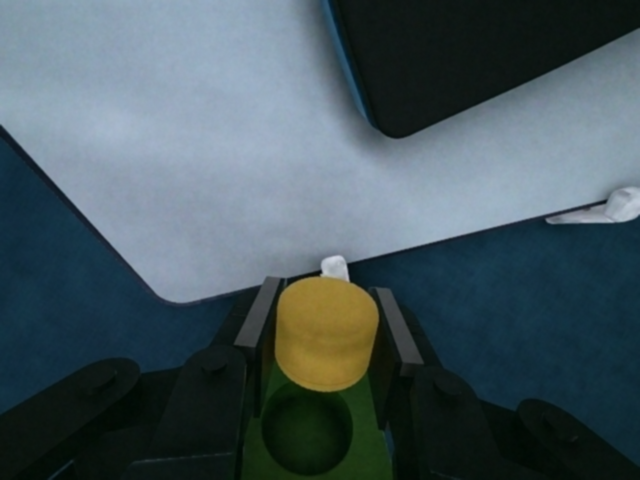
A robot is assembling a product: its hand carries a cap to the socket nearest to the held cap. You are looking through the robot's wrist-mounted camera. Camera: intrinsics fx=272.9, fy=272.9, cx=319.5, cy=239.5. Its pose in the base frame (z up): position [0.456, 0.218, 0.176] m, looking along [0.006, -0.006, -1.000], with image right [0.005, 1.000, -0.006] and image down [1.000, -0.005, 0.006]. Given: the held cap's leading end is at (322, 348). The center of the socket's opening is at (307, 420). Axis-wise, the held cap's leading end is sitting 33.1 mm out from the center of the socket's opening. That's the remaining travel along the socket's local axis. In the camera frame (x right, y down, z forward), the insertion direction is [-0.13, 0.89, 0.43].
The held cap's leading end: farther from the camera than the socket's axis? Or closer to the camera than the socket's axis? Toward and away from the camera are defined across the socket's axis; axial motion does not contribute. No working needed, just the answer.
farther
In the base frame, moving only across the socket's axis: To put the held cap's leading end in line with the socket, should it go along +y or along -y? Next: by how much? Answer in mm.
-y, 0.9 mm
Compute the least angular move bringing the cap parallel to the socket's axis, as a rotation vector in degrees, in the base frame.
[-1, 0, -1]
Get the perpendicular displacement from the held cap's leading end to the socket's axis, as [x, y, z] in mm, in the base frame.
[1.3, -0.9, 3.0]
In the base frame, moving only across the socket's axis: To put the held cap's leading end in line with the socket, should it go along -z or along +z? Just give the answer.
+z
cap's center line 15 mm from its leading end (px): (327, 312)
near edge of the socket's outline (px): (297, 474)
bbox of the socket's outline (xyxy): [261, 379, 353, 475]
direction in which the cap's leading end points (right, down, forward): [-0.10, 0.90, 0.43]
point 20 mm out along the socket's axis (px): (314, 384)
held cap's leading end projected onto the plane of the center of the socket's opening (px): (310, 411)
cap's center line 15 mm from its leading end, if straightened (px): (328, 312)
